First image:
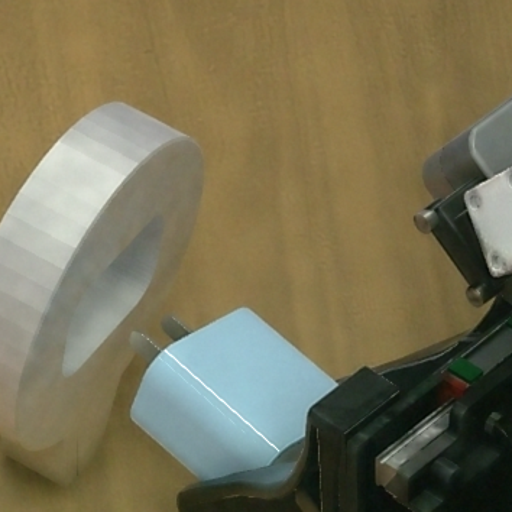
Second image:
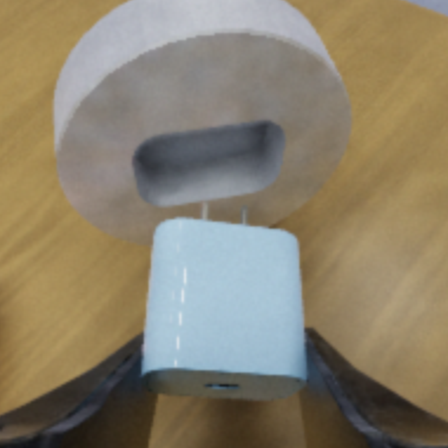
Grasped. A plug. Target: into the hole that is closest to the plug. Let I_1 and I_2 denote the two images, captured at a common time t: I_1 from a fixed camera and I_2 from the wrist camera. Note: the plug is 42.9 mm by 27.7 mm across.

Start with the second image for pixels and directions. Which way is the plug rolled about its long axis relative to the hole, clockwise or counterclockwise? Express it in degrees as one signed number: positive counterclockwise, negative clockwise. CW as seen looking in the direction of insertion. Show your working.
Across its leading end, its midline runs from x=202, y=201 to x=246, y=207
Matched to the hole, that would run from x=202, y=204 to x=246, y=205
So it's rolled about 10° clockwise
So: -10
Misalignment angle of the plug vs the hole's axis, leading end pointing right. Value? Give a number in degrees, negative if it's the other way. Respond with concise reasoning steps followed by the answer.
Leading end at x=224, y=204
50 mm back along its center line: x=222, y=355
If it were straight, that would be at x=264, y=348
The difference has a component of 42.4 px left
At about 3.69 px/mm, that's 42.4 / 3.69 = 11.5 mm
Its rear end leans asin(11.5 / 50) = 13° that way, so its leading end points right
So: +13
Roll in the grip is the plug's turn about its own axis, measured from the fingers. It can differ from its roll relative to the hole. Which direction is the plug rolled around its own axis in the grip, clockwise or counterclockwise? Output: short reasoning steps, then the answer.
Across its leading end, its midline runs from x=202, y=201 to x=246, y=207
Square in the fingers, that would run from x=202, y=205 to x=246, y=204
So it's rolled about 14° clockwise
So: clockwise
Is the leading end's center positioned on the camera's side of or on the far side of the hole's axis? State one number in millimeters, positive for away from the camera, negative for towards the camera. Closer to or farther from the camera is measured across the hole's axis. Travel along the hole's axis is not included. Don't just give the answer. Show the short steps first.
The second image: leading end at x=224, y=204, hole at x=210, y=166
The first image: leading end at x=147, y=326, hole at x=113, y=295
Let g be the gap along the axis, d the offset away from the second image's camera, and s the offset to the right in the second image
s ≈ 1.1 mm
In the second image it looks 12.7 mm out along the axis: 0.75 g + 0.66 d = 12.7
In the first image it looks 11.8 mm out along the axis: 0.96 g + 0.25 d + 0.15 s = 11.8
Solving: g = 10.1 mm, d = 7.8 mm
So: +7.8
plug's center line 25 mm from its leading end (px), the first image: x=214, y=384
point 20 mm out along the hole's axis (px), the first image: x=178, y=329
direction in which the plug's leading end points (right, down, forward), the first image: [-0.71, -0.59, 0.40]
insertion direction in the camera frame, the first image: [-0.85, -0.44, 0.29]
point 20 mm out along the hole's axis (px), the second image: x=224, y=216
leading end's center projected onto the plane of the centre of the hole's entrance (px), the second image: x=218, y=181
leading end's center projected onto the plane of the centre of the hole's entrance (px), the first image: x=115, y=309
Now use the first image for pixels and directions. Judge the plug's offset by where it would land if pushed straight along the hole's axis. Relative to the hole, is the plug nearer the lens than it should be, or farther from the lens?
Farther
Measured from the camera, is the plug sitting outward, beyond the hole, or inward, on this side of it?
Outward
